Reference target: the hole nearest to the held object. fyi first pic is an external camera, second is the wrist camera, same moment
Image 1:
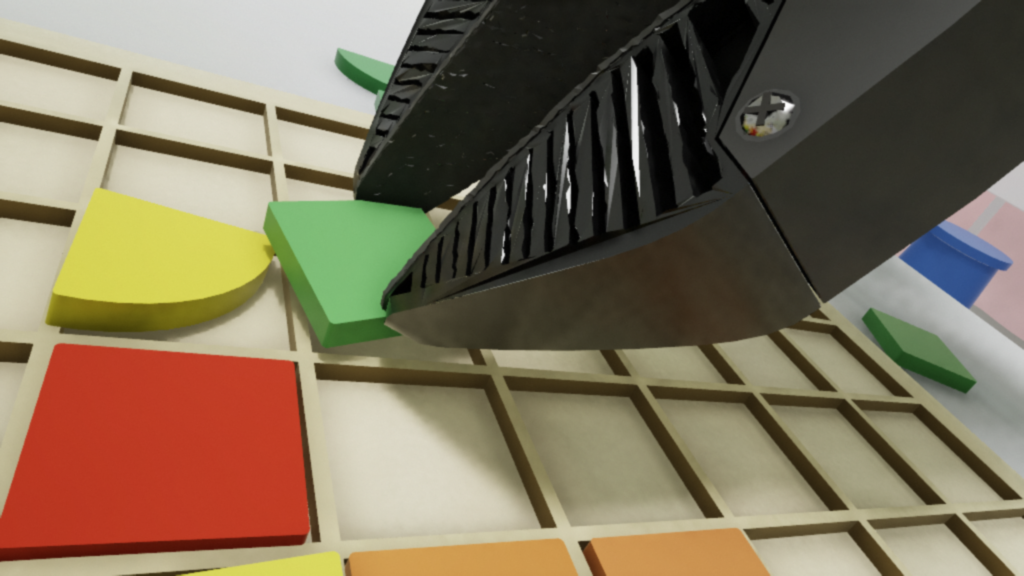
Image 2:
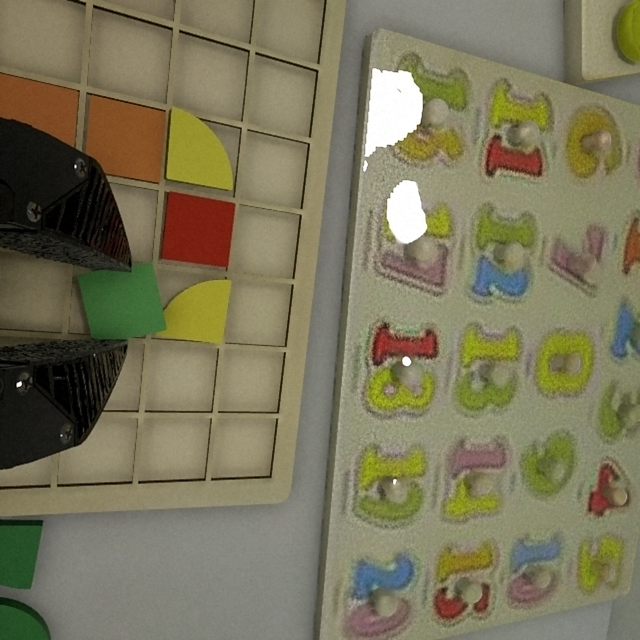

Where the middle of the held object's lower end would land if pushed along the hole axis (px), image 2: [122, 301]
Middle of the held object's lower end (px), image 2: [122, 303]
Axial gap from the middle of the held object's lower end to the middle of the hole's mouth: 4.8 mm
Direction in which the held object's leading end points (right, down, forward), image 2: [-0.42, -0.02, 0.91]
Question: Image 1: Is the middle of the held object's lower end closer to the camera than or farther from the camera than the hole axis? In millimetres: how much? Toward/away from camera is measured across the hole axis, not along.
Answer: 1.3 mm closer
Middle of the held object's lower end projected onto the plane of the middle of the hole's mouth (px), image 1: [363, 298]
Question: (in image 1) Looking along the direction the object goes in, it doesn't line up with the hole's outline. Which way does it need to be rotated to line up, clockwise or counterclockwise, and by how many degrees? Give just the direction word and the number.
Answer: clockwise 17
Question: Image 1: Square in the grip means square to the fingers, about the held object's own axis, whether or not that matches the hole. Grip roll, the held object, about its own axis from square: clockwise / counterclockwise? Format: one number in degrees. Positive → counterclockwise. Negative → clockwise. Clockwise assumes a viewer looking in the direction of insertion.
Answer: 15
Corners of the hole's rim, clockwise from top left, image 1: [295, 243], [444, 265], [487, 366], [310, 353]
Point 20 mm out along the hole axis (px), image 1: [425, 199]
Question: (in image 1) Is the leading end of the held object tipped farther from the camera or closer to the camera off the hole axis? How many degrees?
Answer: 7 degrees farther
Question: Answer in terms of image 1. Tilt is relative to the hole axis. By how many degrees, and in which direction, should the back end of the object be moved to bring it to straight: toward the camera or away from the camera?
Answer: 7°, away from the camera
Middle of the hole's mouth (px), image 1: [388, 302]
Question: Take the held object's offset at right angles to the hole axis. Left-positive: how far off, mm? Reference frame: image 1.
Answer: 4.0 mm
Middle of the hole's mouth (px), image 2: [110, 300]
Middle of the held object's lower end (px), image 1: [371, 275]
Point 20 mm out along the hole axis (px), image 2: [111, 306]
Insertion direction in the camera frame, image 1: [-0.38, 0.79, 0.48]
